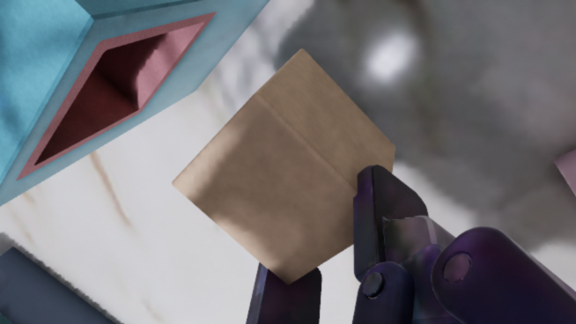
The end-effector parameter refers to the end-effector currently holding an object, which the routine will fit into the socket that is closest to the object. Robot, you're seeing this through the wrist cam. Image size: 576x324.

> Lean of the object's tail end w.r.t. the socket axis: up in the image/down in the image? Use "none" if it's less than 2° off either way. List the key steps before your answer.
Leading end at (240, 110)
30 mm back along its center line: (307, 175)
If it were straight, that would be at (306, 176)
The difference has a component of 1.4 px up in the image
At about 3.02 px/mm, that's 1.4 / 3.02 = 0.5 mm
Its tail end leans asin(0.5 / 30) = 1° that way, so its leading end points down in the image
=> none
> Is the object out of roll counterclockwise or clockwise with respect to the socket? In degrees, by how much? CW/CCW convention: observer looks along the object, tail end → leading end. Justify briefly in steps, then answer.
Across its leading end, its midline runs from (204, 149) to (282, 65)
Matched to the socket, that would run from (203, 150) to (283, 65)
So it's rolled about 2° counterclockwise
=> Counterclockwise, 2°
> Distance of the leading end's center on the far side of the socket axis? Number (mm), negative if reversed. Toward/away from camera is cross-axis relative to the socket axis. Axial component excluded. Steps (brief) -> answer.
Leading end at (240, 110), socket at (126, 87)
Gap along the axis ≈ 27.5 mm
Pushed straight in, it lands at (174, 45)
Its miss has a component of 3.8 px away from the camera
Scale that way ≈ 0.91 px/mm
Offset = 3.8 / 0.91 = 4.2 mm
=> +4.2
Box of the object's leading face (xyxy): [169, 46, 302, 184]
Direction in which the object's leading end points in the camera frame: [-0.71, -0.68, -0.21]
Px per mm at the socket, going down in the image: 3.4
